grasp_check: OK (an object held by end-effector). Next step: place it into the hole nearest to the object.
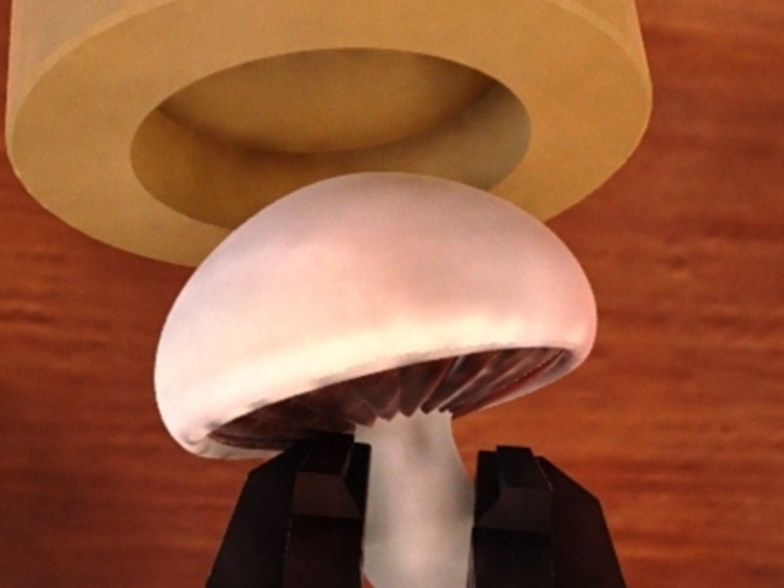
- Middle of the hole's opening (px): [331, 155]
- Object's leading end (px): [336, 185]
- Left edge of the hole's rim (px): [133, 170]
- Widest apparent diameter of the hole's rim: 401 px
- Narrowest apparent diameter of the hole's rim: 187 px
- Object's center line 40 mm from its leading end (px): [427, 566]
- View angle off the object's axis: 71°
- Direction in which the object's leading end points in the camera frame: [-0.22, -0.91, 0.34]
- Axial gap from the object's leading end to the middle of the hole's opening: 1.9 mm
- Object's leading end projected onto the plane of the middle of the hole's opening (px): [335, 169]
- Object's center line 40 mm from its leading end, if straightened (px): [365, 570]
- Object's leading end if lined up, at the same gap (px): [333, 171]
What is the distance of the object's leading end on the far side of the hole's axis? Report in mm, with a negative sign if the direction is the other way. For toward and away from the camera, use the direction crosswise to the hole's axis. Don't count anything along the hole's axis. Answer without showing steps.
3.3
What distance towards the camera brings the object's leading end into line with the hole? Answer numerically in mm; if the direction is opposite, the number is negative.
3.3
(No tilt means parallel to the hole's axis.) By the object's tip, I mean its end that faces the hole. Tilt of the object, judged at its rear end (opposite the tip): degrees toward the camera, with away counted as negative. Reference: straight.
-7°
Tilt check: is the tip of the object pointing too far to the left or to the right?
left
